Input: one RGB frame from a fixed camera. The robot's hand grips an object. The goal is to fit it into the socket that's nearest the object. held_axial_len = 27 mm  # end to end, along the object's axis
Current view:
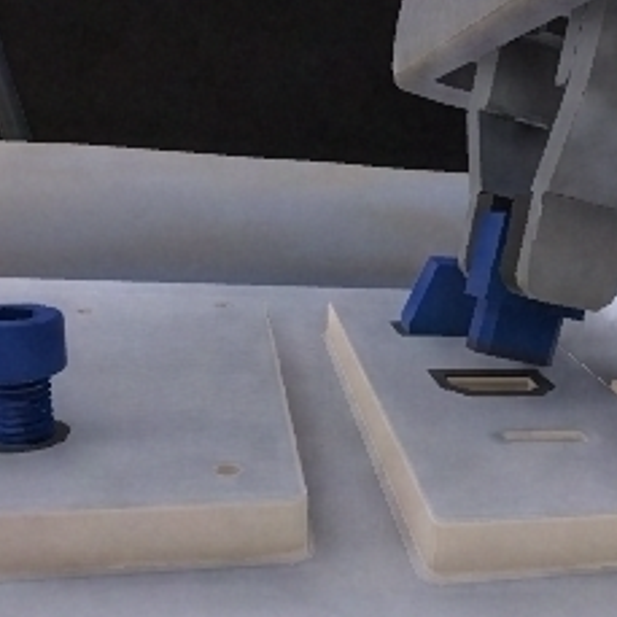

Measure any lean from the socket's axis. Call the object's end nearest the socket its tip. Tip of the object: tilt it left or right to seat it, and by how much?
Right by 7°
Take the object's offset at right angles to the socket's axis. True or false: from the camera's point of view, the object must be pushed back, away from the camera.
False
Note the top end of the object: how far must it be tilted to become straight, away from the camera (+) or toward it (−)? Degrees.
-11°
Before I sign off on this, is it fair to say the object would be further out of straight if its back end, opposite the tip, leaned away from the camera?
Yes
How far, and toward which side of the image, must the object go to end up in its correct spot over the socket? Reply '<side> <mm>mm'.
left 2mm
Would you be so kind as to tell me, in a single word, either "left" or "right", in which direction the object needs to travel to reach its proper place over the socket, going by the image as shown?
left
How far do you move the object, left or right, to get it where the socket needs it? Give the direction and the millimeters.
2 mm left
